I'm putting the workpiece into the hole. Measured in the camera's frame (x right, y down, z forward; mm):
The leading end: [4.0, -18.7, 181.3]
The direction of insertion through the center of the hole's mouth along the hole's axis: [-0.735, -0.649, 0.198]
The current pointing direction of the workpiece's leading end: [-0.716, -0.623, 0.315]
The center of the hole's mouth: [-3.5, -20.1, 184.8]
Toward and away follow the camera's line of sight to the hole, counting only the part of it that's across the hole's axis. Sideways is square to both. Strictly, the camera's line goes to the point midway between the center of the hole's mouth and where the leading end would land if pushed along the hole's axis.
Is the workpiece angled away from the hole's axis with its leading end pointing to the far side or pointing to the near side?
far side

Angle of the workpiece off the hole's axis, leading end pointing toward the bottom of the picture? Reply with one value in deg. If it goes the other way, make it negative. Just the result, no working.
+1

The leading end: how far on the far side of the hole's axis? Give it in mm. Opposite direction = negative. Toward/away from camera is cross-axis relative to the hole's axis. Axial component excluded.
-2

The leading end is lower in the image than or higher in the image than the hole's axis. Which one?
higher
